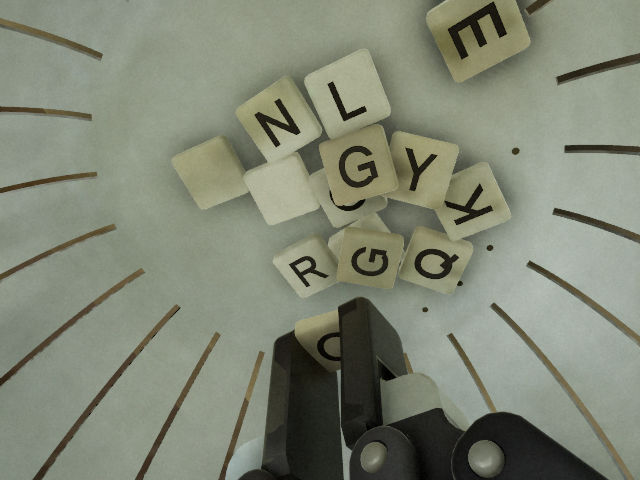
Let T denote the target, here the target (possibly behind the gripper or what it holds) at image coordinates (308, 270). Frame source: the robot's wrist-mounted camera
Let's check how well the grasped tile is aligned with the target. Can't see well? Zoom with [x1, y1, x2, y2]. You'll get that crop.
[210, 170, 460, 420]
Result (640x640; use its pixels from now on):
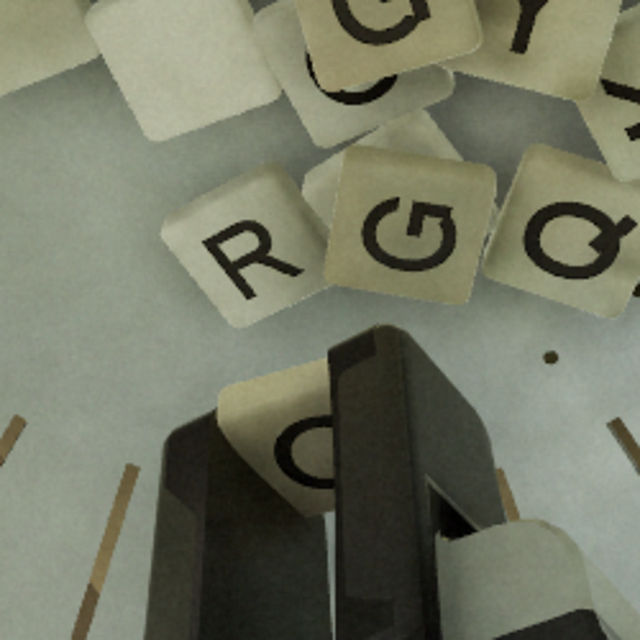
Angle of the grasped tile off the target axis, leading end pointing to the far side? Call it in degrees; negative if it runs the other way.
-5
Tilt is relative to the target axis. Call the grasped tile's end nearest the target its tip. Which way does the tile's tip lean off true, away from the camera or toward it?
Toward
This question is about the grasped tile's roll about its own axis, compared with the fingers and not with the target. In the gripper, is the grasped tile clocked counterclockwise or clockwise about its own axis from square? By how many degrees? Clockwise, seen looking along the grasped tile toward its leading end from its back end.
13 degrees clockwise
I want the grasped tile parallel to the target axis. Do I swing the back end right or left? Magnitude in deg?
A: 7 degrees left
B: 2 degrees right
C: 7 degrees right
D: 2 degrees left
A
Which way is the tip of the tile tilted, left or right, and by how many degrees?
Left, 7 degrees
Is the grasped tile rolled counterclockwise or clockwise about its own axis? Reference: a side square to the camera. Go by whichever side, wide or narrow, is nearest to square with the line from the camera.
Counterclockwise
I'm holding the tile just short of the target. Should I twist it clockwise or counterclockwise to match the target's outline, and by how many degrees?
Counterclockwise, 12 degrees.
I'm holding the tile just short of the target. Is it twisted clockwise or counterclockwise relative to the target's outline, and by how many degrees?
Clockwise, 12 degrees.
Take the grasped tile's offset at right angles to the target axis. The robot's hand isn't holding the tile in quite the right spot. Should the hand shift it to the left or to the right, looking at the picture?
It should shift it to the left.
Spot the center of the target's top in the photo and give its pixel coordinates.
[252, 256]
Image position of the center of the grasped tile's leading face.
[327, 421]
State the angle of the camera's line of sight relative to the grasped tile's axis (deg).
47
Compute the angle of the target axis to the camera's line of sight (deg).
34
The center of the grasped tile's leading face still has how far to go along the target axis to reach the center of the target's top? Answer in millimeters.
29 mm
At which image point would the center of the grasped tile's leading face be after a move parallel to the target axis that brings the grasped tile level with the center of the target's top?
[345, 273]
